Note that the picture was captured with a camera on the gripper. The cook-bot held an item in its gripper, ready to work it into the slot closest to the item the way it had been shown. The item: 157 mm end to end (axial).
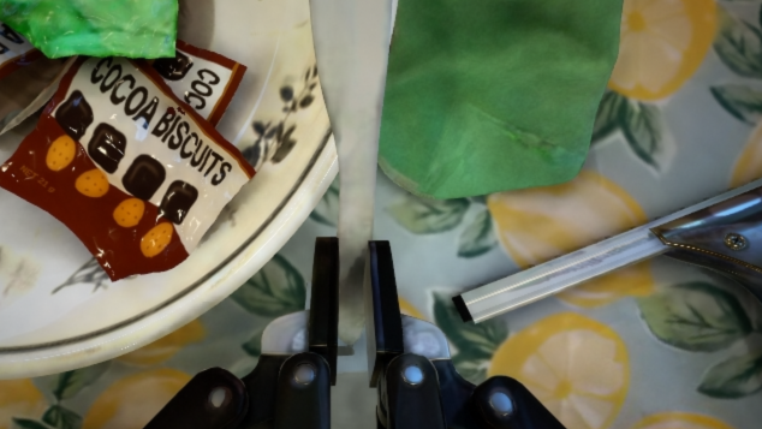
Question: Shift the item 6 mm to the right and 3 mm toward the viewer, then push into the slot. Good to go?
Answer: No. That move goes the wrong way. Swing the item's tail end 3° to the left and 10° away from the viewer, pivoting on its leading end. Shift the item 6 mm to the left and 3 mm toward the viewer. Then slide it straight in.
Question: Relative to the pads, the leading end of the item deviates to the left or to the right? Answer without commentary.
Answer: right
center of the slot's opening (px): (334, 351)
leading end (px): (350, 343)
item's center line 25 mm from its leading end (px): (351, 304)
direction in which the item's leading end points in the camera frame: [0.02, 0.74, 0.67]
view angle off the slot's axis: 42°
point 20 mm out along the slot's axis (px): (330, 313)
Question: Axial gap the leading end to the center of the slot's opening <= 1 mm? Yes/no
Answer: yes
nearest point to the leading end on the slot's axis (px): (334, 350)
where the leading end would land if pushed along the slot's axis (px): (350, 344)
